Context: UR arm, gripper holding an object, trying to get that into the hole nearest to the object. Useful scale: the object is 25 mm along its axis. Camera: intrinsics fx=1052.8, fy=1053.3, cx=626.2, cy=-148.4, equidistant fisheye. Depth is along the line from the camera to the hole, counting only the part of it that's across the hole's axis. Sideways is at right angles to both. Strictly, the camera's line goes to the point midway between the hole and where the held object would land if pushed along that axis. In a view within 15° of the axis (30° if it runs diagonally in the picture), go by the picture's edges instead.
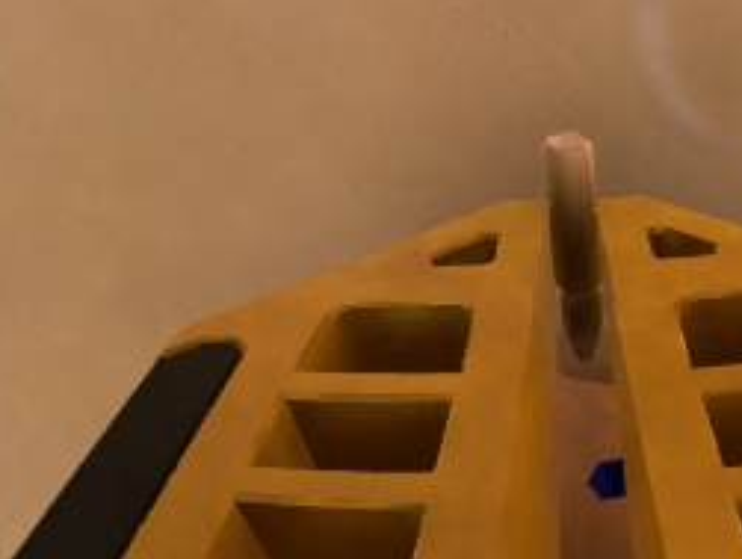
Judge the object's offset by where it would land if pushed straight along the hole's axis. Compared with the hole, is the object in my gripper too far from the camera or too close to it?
It's too far from the camera.
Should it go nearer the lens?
Yes
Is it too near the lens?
No
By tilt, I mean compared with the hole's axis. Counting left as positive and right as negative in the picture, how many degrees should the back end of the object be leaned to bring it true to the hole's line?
13°
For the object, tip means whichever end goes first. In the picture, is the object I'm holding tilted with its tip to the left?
Yes
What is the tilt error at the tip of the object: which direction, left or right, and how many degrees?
Left, 13°
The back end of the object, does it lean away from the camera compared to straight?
Yes
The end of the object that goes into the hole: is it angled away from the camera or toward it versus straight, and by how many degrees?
Toward the camera, 11°
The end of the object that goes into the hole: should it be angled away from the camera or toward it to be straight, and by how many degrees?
Away from the camera, 11°
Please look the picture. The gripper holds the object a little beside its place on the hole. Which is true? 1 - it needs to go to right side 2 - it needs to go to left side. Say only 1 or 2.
2
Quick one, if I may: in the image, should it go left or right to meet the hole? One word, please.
left
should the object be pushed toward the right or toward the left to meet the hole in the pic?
toward the left
